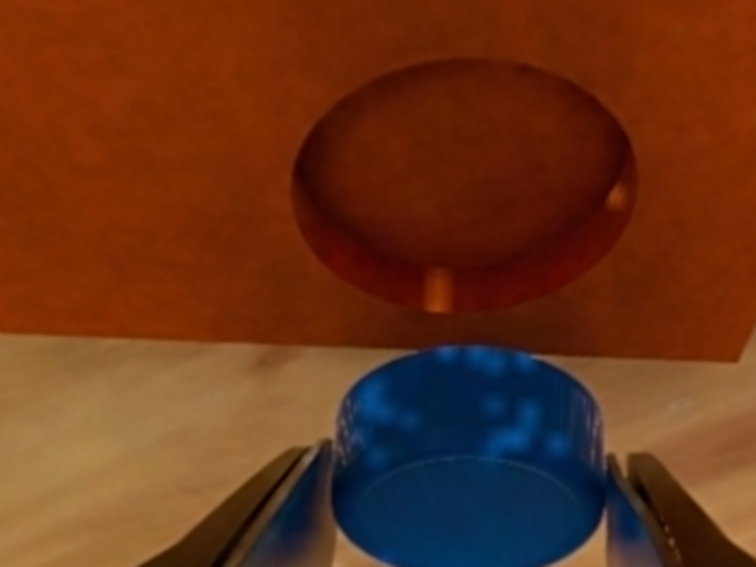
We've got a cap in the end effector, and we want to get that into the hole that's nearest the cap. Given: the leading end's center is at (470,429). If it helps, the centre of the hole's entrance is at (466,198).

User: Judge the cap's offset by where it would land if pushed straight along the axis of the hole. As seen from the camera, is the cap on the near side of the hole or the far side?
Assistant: far

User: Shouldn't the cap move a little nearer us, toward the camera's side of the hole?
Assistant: Yes
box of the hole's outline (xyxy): [290, 58, 638, 312]

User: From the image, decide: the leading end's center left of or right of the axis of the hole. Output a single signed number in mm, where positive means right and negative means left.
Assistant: -1.4
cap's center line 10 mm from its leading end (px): (468,504)
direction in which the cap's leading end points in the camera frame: [-0.02, -0.80, 0.60]
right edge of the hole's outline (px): (638,187)

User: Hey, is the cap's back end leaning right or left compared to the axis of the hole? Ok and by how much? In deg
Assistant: 4 deg left
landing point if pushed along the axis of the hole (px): (464,345)
